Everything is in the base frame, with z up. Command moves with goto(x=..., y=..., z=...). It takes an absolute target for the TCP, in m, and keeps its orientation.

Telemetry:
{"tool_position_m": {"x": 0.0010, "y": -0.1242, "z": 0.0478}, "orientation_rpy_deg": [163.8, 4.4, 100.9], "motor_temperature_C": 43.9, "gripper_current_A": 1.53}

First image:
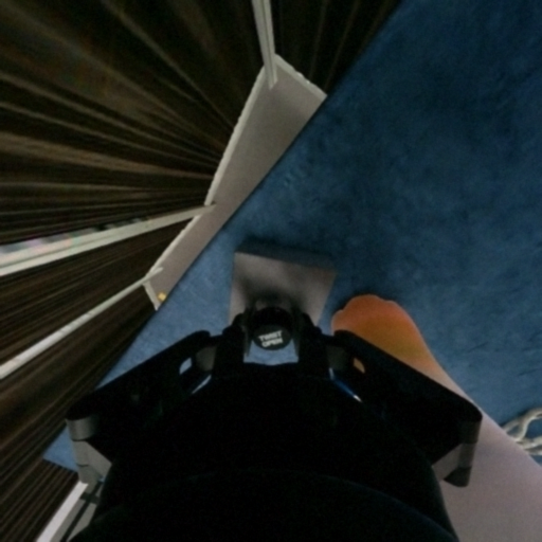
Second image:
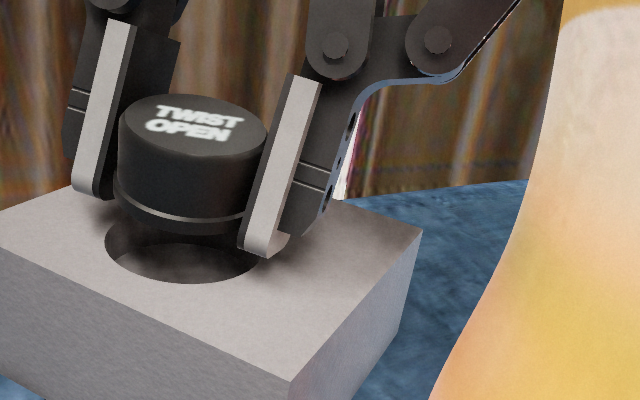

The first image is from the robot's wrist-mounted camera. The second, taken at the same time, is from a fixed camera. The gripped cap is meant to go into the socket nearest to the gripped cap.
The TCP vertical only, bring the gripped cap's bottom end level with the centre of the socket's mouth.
goto(x=0.0010, y=-0.1242, z=0.0352)

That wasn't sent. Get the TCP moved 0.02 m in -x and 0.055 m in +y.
goto(x=-0.0190, y=-0.0692, z=0.0478)
